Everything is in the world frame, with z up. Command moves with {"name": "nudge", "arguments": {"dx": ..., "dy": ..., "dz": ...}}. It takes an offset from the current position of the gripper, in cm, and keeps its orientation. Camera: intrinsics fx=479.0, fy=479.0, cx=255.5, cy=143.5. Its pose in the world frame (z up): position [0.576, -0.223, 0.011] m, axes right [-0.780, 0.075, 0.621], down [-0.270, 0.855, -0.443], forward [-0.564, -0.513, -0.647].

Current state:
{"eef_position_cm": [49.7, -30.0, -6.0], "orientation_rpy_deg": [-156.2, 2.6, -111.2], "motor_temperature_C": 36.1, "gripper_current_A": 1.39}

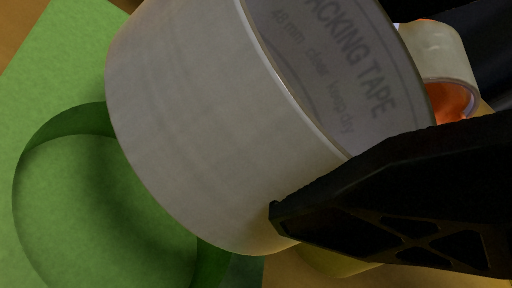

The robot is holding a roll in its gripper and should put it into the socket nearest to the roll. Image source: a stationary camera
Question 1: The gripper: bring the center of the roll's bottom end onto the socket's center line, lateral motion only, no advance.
{"name": "nudge", "arguments": {"dx": 0.4, "dy": 0.8, "dz": 0.0}}

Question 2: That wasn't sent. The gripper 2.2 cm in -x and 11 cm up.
{"name": "nudge", "arguments": {"dx": -2.2, "dy": 0.0, "dz": 11.0}}
